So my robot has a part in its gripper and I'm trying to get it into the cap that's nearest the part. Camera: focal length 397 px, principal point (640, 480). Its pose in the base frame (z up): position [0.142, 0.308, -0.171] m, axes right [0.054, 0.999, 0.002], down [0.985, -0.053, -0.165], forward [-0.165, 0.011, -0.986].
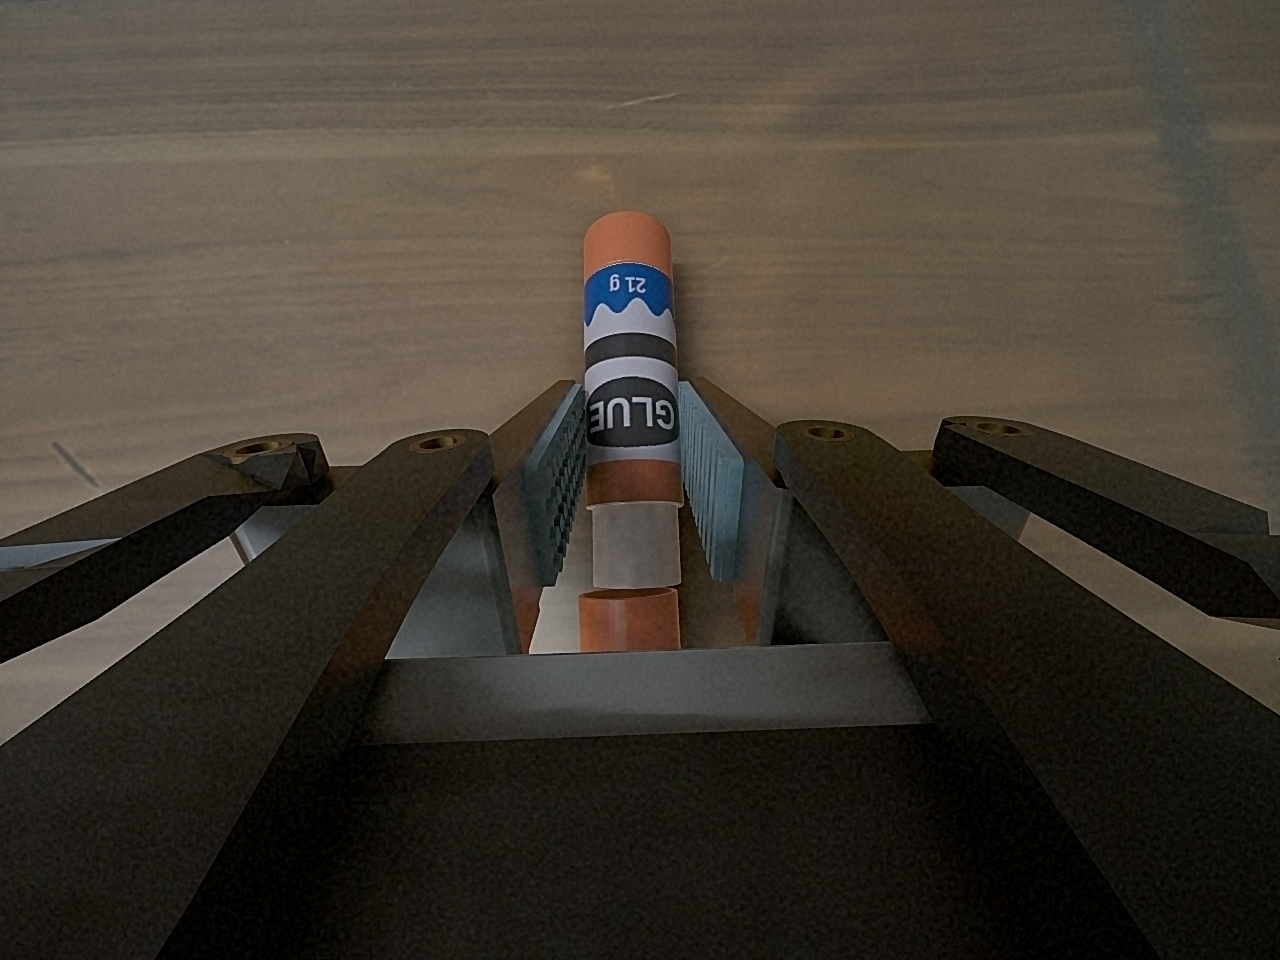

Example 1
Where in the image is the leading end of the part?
(637, 583)
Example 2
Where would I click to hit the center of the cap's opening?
(627, 592)
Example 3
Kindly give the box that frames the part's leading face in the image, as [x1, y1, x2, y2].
[593, 579, 680, 588]
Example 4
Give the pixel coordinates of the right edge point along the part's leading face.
(680, 582)
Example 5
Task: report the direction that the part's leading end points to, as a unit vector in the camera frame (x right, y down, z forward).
[0.03, 0.99, -0.15]
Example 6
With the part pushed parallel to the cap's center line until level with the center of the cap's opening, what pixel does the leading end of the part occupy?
(637, 592)
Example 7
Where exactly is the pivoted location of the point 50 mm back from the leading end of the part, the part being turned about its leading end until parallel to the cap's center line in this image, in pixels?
(627, 401)
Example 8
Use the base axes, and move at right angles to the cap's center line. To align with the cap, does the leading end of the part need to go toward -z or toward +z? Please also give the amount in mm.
Can't tell exactly from this view: somewhere between 6.0 mm -z and 4.0 mm +z. A closer look or another angle would help.
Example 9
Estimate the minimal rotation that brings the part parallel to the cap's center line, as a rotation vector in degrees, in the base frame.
[0, -1, 1]
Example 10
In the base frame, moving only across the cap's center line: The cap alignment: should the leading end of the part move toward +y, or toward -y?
-y
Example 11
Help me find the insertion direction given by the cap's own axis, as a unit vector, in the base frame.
[1.00, 0.00, 0.00]
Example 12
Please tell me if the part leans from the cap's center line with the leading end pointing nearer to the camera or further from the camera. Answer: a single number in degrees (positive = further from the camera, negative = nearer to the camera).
1
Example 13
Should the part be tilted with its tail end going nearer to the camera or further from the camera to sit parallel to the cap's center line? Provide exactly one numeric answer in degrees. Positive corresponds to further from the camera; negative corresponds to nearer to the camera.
1
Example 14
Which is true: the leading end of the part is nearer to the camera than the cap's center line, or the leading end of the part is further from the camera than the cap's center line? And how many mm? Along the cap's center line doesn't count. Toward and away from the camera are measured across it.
Can't tell exactly from this view: probably between 5.0 mm nearer and 6.0 mm further. I'd look again from closer, or from another side.
